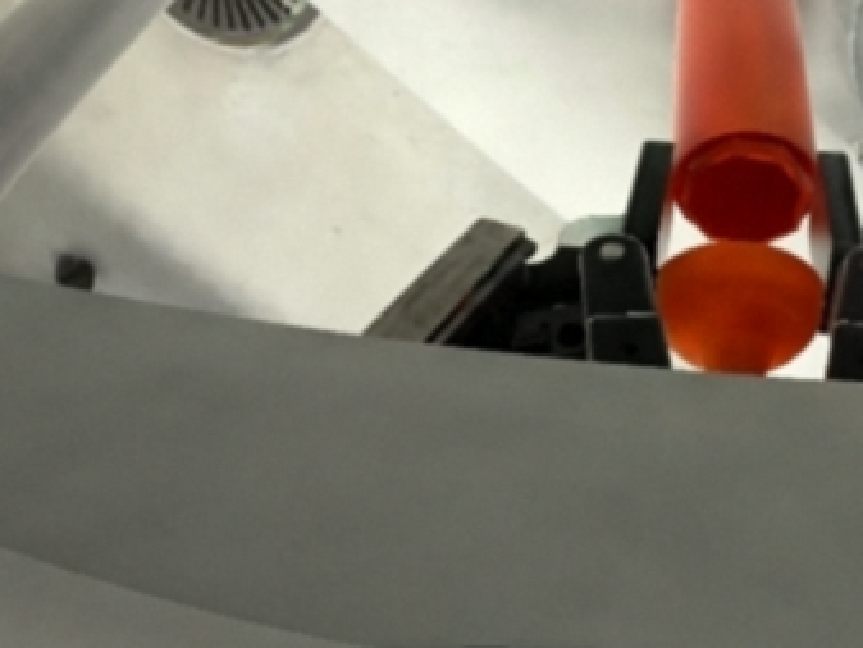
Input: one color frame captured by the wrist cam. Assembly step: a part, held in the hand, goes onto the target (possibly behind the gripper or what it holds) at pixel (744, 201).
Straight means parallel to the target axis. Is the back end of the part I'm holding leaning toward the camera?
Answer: No.
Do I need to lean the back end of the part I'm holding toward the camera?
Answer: Yes.
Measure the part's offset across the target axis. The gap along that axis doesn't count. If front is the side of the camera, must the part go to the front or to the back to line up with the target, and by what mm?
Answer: To the back, 3.1 mm.
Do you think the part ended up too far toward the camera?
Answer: Yes
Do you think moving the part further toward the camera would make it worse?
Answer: Yes
